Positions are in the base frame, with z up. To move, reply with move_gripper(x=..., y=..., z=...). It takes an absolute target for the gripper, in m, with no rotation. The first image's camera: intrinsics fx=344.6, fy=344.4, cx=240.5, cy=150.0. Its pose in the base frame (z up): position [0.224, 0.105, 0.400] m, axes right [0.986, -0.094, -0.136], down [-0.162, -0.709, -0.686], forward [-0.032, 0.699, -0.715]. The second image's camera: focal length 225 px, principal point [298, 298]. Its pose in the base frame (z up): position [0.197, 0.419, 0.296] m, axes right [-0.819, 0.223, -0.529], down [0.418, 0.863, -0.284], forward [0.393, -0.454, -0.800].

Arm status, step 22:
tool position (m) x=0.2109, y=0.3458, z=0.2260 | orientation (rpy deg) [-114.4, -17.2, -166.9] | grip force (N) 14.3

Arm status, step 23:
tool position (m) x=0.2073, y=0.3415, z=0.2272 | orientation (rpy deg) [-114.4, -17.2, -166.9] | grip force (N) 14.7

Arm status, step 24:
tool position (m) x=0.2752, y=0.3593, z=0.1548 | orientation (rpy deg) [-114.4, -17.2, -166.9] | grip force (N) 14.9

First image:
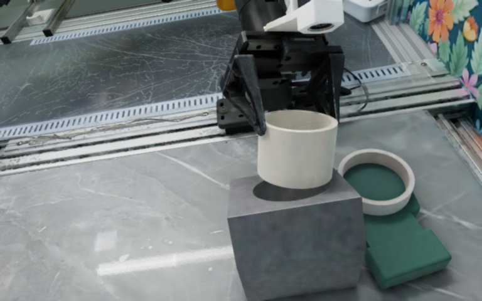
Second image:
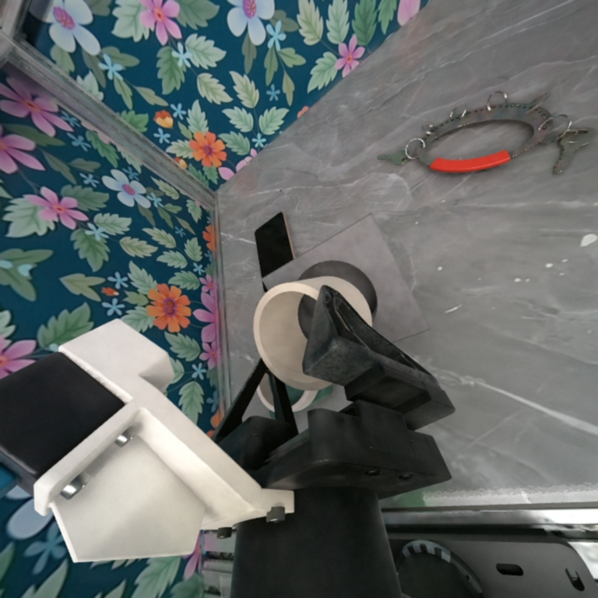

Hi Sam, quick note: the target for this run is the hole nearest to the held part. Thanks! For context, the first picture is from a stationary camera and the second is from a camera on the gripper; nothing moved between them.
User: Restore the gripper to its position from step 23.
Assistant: move_gripper(x=0.2073, y=0.3415, z=0.2272)
